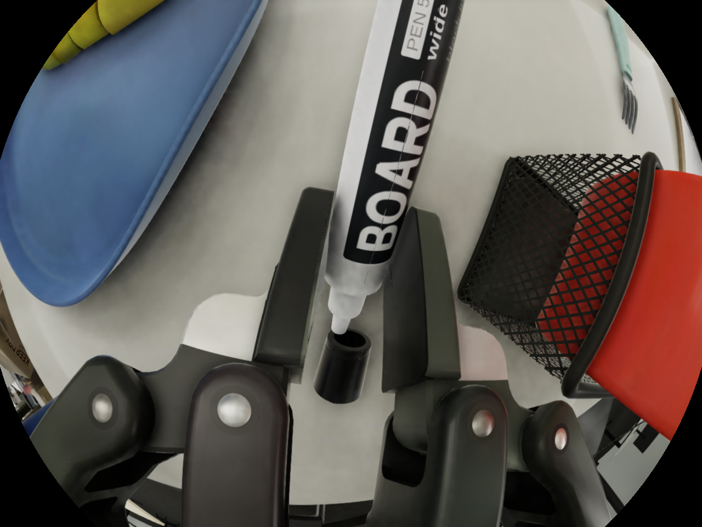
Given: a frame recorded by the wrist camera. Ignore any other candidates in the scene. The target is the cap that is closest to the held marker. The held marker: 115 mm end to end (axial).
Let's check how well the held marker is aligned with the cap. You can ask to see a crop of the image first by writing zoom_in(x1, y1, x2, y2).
zoom_in(270, 240, 400, 370)
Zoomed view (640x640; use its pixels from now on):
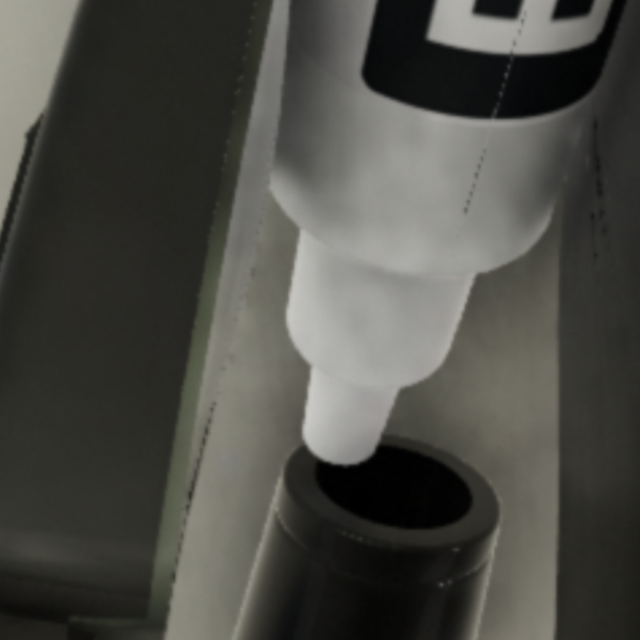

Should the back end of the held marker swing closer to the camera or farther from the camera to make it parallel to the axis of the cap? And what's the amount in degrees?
22 degrees farther

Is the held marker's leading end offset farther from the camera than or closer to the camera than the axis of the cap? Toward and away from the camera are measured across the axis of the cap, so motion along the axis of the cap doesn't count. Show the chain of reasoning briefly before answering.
Leading end at (338,443), cap at (393,484)
Gap along the axis ≈ 1.3 mm
Pushed straight in, it lands at (334,459)
Its miss has a component of 11.5 px farther from the camera
Scale that way ≈ 7.11 px/mm
Offset = 11.5 / 7.11 = 1.6 mm
So: farther

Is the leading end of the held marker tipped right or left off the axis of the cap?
left

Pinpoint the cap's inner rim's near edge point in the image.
(386,526)

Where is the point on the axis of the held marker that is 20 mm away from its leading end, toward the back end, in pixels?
(393,232)

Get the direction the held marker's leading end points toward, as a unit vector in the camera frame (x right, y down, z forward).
[-0.19, 0.79, 0.58]

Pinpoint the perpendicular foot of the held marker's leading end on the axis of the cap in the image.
(397,469)

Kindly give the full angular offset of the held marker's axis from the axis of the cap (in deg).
22
